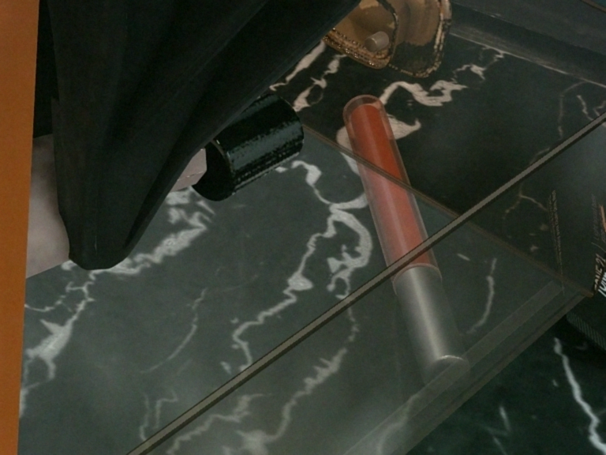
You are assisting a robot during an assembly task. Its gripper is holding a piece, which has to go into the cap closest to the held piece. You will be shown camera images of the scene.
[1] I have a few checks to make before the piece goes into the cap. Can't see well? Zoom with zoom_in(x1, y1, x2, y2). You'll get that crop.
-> zoom_in(120, 60, 290, 230)
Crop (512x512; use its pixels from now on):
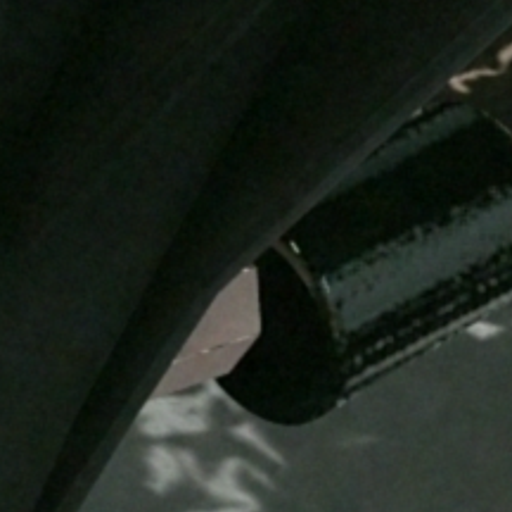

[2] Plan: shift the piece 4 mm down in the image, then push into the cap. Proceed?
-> No. Tilt the piece's rear end 7 degrees down in the image and 7 degrees away from the camera, pivoting on its leading end. Then make that move, and guide it straight in.

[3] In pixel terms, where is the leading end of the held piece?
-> (197, 289)

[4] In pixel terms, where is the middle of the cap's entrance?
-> (255, 320)

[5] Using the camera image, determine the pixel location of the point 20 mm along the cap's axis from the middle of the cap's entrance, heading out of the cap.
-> (62, 426)

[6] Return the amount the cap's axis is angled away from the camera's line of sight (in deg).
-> 52

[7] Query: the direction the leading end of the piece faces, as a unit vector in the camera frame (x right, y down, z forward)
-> [0.62, -0.25, 0.74]

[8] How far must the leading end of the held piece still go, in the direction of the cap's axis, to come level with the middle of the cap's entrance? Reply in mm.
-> 4 mm

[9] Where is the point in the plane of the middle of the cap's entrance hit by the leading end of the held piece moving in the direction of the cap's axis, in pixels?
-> (232, 270)

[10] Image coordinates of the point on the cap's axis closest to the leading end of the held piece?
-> (221, 339)
